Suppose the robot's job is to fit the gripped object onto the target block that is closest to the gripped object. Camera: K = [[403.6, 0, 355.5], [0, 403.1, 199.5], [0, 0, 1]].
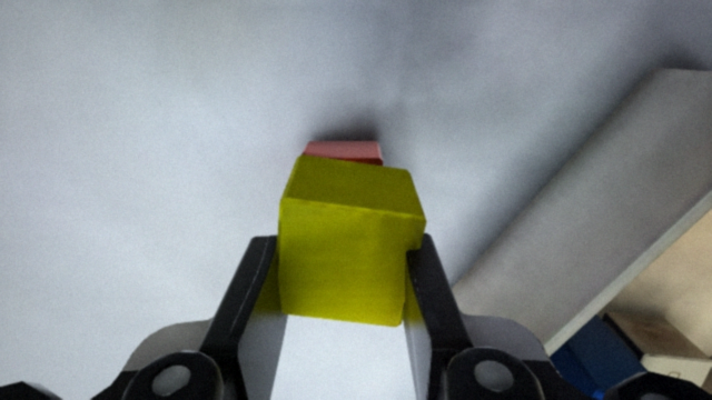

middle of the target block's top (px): (340, 198)
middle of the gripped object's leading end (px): (347, 211)
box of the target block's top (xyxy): [296, 158, 383, 236]
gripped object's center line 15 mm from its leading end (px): (346, 239)
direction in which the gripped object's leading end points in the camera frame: [0.00, -0.43, 0.90]
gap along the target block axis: 29.1 mm
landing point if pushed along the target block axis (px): (349, 179)

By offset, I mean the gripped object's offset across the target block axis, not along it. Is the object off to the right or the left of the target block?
It's off to the right.

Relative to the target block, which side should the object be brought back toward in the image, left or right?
Left

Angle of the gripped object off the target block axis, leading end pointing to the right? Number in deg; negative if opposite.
-1

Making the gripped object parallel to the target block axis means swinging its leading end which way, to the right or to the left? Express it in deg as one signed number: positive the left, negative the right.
-1

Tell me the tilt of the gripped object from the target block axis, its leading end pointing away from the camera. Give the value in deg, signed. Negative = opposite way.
-5

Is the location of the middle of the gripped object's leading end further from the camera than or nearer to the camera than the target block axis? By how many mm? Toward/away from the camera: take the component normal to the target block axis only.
7.5 mm nearer

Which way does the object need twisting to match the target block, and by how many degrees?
Counterclockwise, 9°

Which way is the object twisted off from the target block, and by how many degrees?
Clockwise, 9°

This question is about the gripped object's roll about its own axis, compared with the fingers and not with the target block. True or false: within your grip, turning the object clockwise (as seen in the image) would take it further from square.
True

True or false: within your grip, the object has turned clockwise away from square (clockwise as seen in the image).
True
